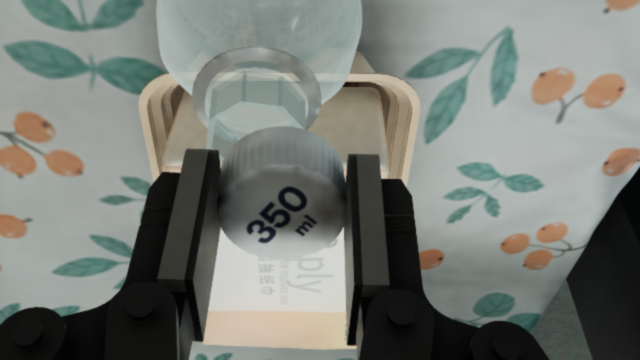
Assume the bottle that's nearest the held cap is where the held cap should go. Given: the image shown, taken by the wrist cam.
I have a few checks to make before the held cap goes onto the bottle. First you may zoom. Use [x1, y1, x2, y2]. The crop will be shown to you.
[160, 0, 460, 300]
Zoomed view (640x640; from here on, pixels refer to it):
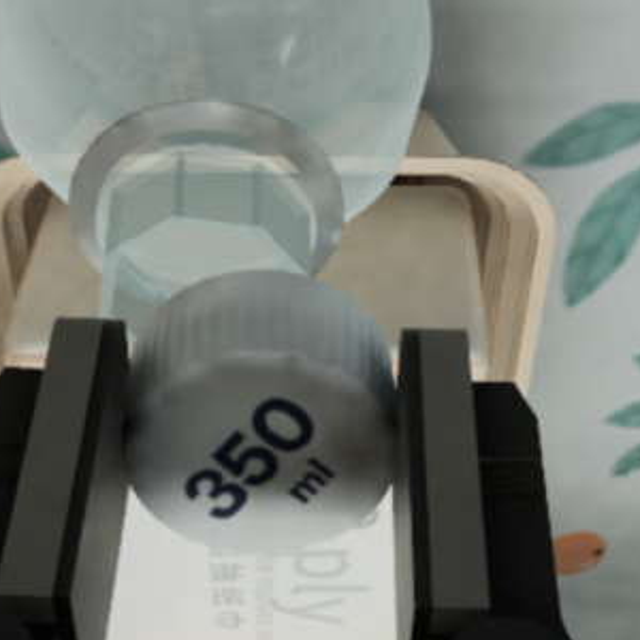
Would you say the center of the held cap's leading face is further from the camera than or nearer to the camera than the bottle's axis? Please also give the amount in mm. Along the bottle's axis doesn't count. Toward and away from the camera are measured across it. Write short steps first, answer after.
Leading end at [261, 376], bottle at [203, 298]
Gap along the axis ≈ 5.4 mm
Pushed straight on, it lands at [261, 342]
Its miss has a component of 42.2 px further from the camera
Scale that way ≈ 6.33 px/mm
Offset = 42.2 / 6.33 = 6.7 mm
Answer: Further, 6.7 mm
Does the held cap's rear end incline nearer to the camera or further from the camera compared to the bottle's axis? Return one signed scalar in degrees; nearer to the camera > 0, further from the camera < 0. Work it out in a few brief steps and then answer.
Leading end at [261, 376]
10 mm back along its center line: [261, 434]
If it were straight, that would be at [261, 443]
The difference has a component of 7.9 px nearer to the camera
At about 6.13 px/mm, that's 7.9 / 6.13 = 1.3 mm
Its rear end leans asin(1.3 / 10) = 7° that way, so its leading end points further from the camera
Answer: +7
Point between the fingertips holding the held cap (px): [261, 424]
